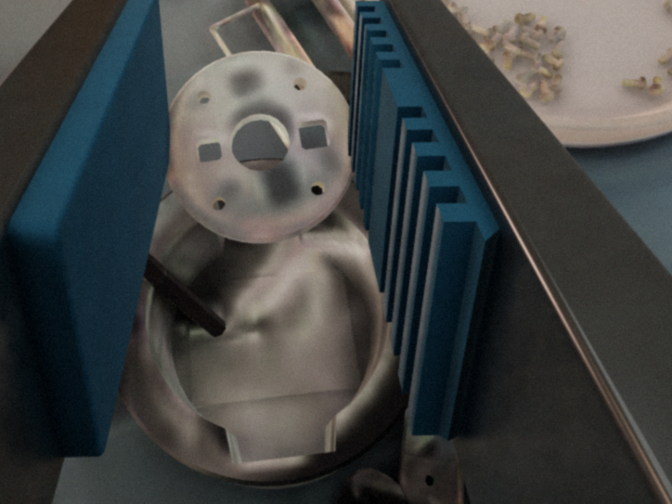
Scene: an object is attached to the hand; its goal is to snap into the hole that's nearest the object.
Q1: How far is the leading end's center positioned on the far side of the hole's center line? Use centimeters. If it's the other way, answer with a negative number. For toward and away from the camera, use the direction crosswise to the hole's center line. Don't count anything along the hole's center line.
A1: +1.49

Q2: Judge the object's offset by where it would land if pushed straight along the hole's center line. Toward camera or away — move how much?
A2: 14.9 mm toward the camera.

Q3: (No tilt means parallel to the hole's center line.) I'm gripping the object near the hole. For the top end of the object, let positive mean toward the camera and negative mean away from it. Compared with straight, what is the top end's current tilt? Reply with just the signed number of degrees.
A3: 14

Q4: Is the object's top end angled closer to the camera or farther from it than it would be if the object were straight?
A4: It's angled closer to the camera.
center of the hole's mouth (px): (268, 303)
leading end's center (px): (260, 147)
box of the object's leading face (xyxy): [163, 57, 355, 243]

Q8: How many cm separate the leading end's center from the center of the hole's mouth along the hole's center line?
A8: Hard to tell from nearly end-on: probably 1.70 to 2.90 cm. A side view would settle it.
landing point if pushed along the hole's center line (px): (264, 213)
